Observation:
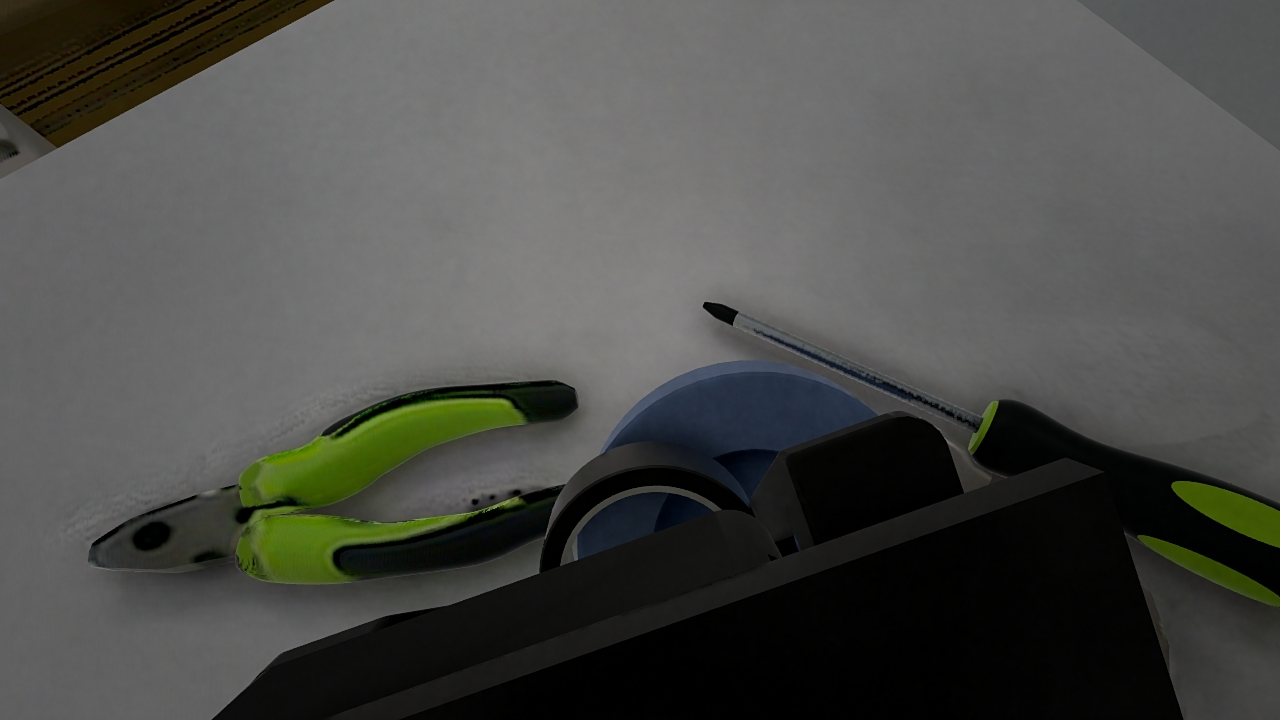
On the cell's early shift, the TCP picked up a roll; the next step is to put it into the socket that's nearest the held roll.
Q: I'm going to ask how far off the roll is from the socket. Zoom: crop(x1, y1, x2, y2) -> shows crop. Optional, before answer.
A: crop(310, 130, 900, 720)
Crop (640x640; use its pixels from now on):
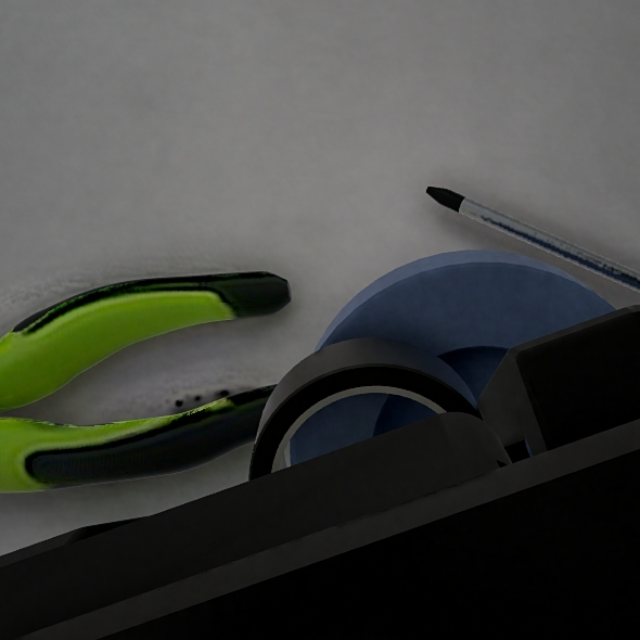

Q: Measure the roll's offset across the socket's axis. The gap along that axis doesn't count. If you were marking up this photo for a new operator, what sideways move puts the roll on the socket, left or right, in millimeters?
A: Right, 25.1 mm

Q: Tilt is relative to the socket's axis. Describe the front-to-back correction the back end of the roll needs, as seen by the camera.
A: Leaning toward the camera

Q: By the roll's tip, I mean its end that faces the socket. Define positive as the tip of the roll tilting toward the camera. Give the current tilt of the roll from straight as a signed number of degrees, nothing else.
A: 2

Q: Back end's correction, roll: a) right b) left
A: b

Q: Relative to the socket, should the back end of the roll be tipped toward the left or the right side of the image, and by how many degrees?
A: Toward the left side, 4 degrees

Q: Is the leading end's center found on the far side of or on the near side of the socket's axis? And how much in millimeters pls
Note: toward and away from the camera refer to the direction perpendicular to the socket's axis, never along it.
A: near side, 7.0 mm

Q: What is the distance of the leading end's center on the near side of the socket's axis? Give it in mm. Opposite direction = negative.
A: 7.0
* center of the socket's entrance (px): (482, 453)
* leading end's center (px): (371, 445)
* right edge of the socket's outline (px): (595, 444)
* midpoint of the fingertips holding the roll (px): (379, 481)
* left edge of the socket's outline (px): (372, 463)
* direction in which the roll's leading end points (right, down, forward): [-0.02, -0.19, 0.98]

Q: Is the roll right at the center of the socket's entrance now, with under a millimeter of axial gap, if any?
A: no
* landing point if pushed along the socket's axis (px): (372, 434)
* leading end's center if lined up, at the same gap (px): (486, 465)
